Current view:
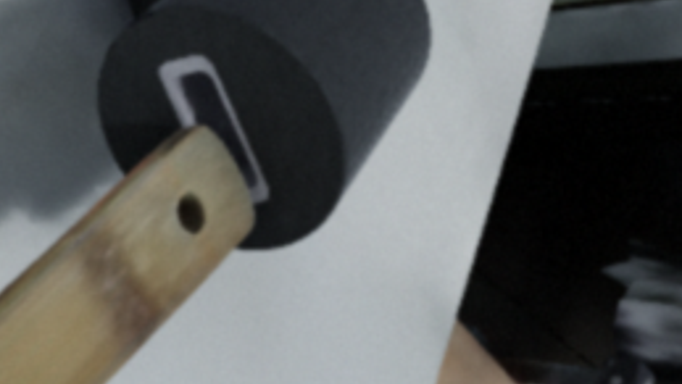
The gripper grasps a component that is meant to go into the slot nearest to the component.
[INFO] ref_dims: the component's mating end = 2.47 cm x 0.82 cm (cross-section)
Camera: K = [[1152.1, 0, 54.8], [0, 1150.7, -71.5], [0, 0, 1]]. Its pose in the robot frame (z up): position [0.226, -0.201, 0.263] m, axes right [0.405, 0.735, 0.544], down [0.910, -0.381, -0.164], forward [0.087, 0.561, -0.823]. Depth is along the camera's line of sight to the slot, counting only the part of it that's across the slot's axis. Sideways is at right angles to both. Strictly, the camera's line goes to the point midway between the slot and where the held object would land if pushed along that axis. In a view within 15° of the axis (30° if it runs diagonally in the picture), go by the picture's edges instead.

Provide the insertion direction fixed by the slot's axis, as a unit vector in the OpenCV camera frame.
[0.53, -0.32, 0.78]

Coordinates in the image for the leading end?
(226, 166)

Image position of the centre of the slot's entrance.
(213, 132)

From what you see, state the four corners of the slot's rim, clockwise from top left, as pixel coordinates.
(166, 78), (208, 68), (261, 186), (218, 193)

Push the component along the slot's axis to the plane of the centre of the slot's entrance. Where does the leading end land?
(227, 165)

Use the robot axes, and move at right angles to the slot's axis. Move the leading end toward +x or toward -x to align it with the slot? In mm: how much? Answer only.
8 mm -x

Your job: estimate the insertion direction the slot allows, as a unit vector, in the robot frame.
[-0.01, 0.95, -0.30]

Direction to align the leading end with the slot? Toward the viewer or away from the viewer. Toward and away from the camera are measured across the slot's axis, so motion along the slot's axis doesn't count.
Toward

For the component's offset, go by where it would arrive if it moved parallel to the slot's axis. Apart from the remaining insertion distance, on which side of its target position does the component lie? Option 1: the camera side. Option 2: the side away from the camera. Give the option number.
2

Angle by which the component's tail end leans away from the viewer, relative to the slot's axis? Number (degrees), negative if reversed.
5.9

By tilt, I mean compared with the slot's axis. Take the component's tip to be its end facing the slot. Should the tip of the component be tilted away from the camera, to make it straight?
Yes

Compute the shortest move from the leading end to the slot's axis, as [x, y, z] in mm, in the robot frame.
[-7.8, 0.0, 0.2]

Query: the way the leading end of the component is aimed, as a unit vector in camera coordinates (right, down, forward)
[0.62, -0.35, 0.70]

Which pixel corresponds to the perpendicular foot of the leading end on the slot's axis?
(212, 133)

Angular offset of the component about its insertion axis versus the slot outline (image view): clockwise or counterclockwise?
counterclockwise

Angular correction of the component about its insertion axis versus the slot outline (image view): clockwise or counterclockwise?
clockwise

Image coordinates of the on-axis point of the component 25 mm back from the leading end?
(160, 231)
